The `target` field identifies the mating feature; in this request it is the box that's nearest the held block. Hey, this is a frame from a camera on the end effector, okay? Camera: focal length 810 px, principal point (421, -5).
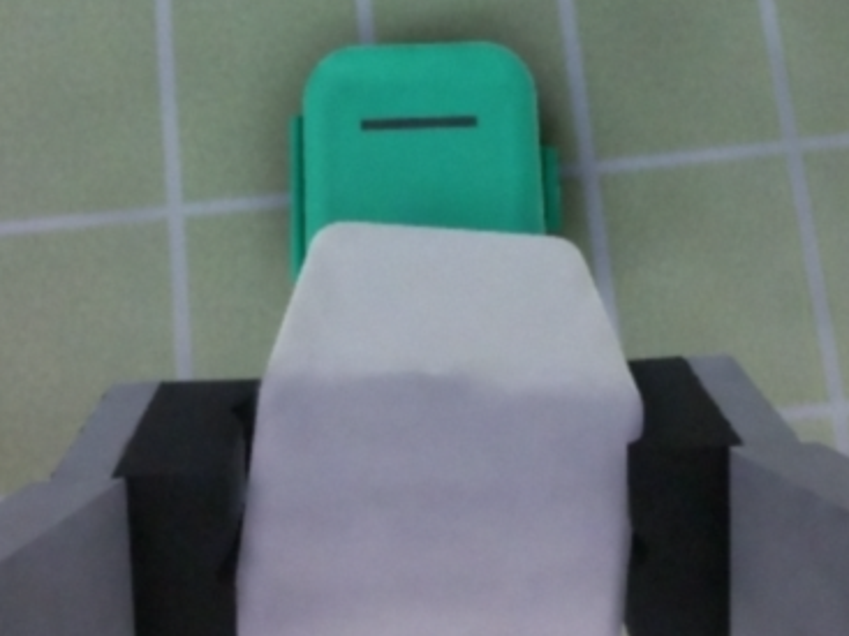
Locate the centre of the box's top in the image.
(422, 200)

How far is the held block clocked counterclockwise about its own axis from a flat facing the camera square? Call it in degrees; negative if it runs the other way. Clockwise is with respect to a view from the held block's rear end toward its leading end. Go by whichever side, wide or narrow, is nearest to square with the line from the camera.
-12

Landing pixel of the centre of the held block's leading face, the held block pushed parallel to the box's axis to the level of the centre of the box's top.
(431, 303)

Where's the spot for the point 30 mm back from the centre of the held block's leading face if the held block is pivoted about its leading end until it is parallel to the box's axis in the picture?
(443, 456)

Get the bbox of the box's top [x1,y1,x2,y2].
[311, 55, 539, 355]

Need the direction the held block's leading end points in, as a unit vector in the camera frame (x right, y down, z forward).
[-0.04, -0.03, 1.00]

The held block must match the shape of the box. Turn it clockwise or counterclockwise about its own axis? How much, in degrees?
counterclockwise, 7°

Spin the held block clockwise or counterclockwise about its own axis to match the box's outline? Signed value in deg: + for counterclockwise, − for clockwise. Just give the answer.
7

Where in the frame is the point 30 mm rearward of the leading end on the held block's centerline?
(455, 528)

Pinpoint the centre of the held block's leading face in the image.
(435, 358)

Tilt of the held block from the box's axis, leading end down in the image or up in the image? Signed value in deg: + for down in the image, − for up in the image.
-11

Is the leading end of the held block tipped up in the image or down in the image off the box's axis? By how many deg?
up, 11°

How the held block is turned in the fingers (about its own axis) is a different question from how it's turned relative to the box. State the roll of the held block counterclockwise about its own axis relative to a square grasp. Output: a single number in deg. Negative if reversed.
-7

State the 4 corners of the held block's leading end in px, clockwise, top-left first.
(310, 214), (584, 236), (558, 499), (286, 481)

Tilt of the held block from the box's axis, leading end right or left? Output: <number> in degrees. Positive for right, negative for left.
-2

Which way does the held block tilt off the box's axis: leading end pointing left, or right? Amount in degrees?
left, 2°

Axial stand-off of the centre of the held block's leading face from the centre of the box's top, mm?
Hard to tell from nearly end-on: about 30 to 44 mm. A side view would settle it.

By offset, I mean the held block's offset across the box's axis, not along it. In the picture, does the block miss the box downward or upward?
It misses downward in the picture.

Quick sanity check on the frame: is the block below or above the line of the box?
Below

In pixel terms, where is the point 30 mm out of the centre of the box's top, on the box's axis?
(423, 220)
